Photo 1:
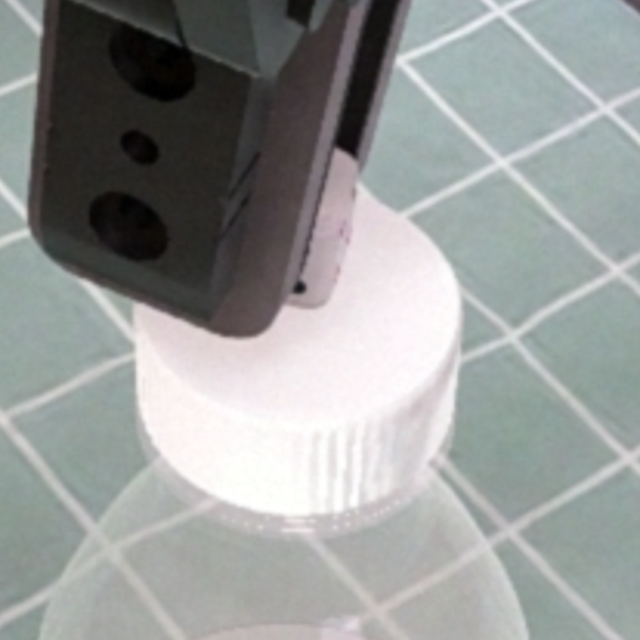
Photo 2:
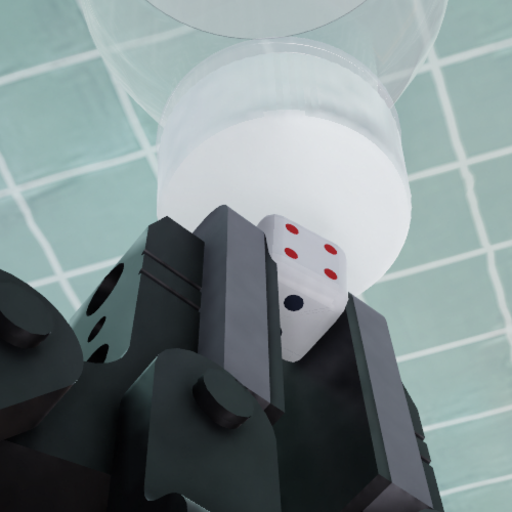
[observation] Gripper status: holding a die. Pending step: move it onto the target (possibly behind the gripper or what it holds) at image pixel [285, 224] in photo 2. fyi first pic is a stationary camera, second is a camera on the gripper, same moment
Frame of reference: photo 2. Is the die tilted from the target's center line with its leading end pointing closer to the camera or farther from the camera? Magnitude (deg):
4.7° farther
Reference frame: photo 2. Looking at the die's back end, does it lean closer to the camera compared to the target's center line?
Yes
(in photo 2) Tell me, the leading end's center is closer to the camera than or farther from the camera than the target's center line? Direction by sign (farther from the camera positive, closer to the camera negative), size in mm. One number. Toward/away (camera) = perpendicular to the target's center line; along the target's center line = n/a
+2.3
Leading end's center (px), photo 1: (277, 268)
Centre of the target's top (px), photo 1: (301, 293)
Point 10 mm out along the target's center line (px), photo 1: (303, 216)
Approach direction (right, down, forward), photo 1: [-0.14, 0.57, 0.81]
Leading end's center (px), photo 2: (285, 260)
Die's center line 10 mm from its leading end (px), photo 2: (283, 310)
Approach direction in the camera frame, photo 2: [-0.04, -0.59, 0.81]
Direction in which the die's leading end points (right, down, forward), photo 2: [0.03, -0.53, 0.85]
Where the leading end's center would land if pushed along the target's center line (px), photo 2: (284, 239)
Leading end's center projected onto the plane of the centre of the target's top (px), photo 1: (276, 297)
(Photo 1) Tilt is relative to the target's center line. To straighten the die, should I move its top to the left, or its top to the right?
Top to the left
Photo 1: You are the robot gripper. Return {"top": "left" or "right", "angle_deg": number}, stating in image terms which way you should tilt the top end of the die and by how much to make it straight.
{"top": "left", "angle_deg": 2.7}
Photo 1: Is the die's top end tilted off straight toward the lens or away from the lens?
Away from the lens, 5.5 degrees.
